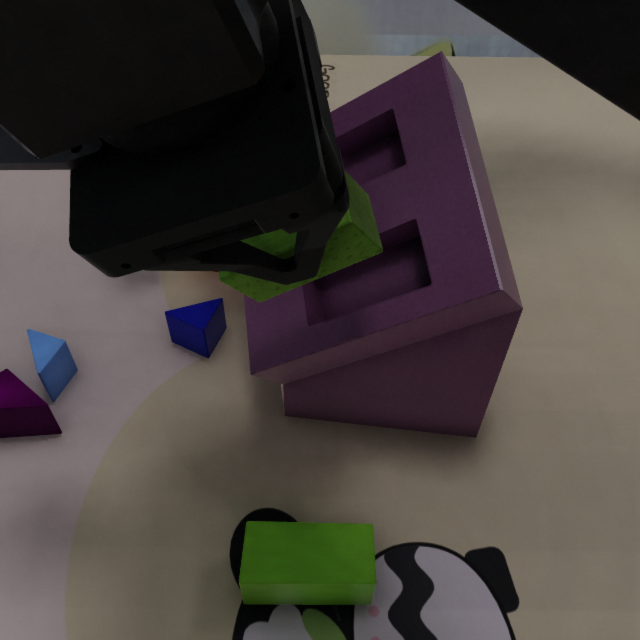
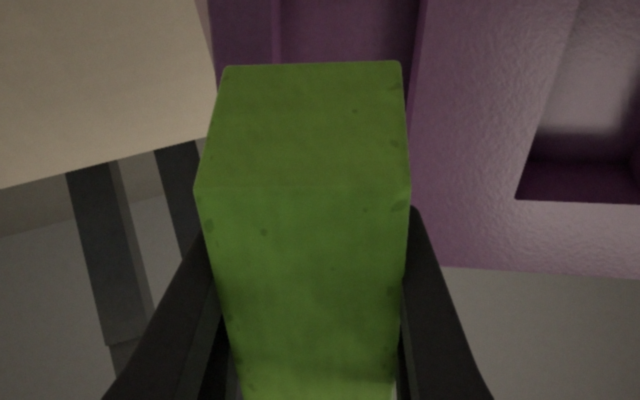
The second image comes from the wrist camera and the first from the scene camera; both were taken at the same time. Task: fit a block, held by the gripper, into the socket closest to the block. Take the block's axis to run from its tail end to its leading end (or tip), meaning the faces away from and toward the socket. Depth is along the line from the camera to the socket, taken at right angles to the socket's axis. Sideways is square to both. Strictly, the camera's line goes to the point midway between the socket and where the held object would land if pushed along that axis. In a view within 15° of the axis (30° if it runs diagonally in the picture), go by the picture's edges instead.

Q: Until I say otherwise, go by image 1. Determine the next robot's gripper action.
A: Swing the block's tail end 3.6 degrees toward the bottom of the picture, pivoting on its leading end. Roll it 3.3 degrees clockwise, as seen from its tail end. Shift the block 0.0022 m toward the top of the picture. Then push it straight in.
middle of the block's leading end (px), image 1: [313, 251]
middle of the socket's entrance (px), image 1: [360, 275]
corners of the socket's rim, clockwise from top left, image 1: [299, 267], [417, 217], [431, 284], [307, 329]
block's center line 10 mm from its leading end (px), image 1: [300, 242]
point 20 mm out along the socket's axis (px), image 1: [338, 261]
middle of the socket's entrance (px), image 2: [342, 82]
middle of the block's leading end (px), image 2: [317, 198]
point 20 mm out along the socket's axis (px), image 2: [338, 134]
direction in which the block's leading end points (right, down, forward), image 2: [0.04, -0.72, 0.70]
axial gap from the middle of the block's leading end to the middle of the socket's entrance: 0.0407 m
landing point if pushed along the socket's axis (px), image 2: [330, 81]
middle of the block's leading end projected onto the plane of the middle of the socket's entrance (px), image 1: [361, 280]
